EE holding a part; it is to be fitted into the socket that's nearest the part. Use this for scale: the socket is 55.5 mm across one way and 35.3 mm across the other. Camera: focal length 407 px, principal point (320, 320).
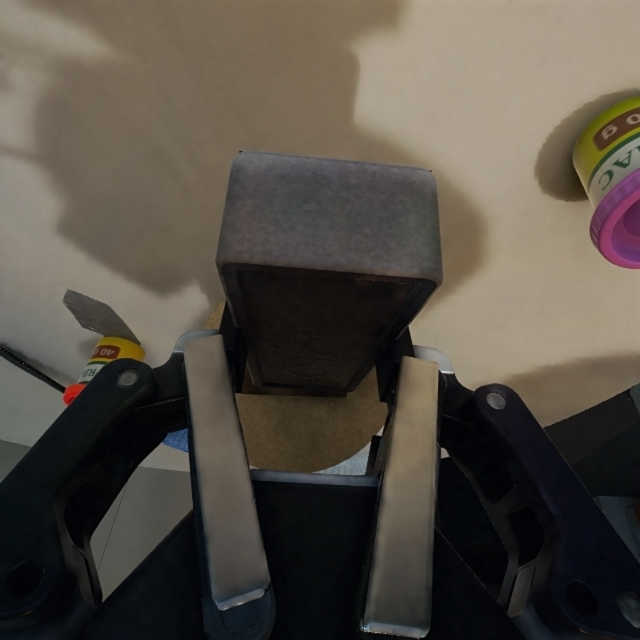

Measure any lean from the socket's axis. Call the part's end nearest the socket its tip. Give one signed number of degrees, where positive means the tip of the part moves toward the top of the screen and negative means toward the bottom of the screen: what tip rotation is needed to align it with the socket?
4

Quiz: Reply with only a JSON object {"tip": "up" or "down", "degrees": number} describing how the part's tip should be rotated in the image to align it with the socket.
{"tip": "up", "degrees": 4}

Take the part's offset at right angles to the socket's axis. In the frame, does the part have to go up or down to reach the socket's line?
It has to go up in the frame.

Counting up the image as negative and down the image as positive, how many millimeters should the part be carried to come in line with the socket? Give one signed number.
-1.2 mm

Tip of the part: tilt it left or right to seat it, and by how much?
Right by 10°

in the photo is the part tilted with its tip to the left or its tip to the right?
left

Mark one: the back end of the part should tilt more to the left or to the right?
left

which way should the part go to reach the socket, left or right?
left

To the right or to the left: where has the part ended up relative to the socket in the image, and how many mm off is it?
To the right, 6.6 mm
